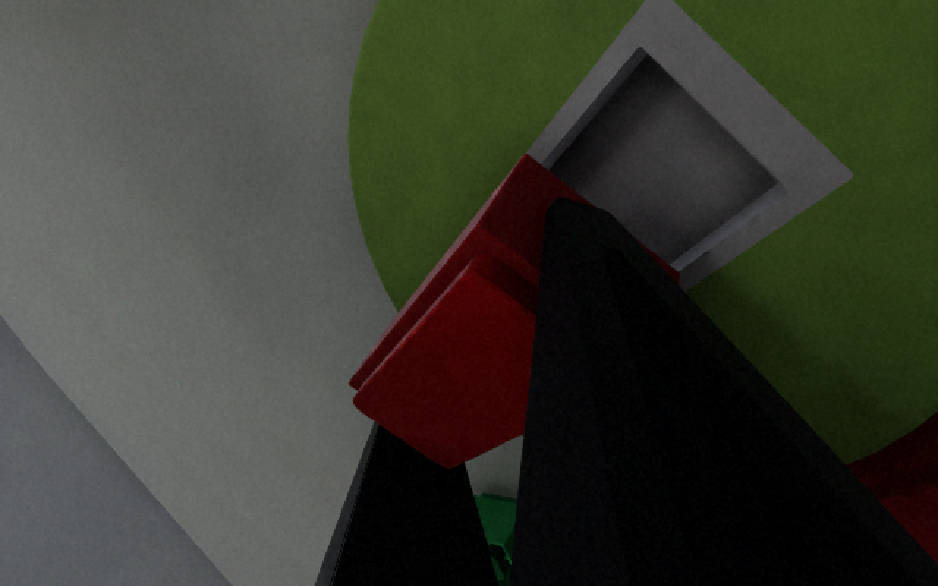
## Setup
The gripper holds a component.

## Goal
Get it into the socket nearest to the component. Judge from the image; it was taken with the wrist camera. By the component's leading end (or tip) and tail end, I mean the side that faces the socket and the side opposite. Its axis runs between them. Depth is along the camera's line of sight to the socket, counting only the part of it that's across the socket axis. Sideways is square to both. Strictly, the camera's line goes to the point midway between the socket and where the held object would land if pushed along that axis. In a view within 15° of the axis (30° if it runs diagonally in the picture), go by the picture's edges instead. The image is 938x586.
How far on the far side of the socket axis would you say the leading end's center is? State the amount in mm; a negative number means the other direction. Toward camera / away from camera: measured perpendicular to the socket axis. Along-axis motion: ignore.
15.5
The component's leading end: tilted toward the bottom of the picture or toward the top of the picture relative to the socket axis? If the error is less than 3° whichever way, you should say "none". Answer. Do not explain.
Up
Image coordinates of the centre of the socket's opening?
[582, 240]
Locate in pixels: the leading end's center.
[504, 304]
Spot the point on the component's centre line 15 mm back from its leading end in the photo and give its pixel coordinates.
[475, 359]
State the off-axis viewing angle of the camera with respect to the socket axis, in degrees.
32
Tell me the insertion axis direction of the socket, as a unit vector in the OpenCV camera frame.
[0.54, -0.45, 0.71]
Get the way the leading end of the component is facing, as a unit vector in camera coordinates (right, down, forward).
[0.40, -0.67, 0.63]
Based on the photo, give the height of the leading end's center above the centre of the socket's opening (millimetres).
12.8
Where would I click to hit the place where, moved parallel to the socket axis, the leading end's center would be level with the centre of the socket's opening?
[533, 277]
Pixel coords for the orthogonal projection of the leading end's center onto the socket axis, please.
[555, 266]
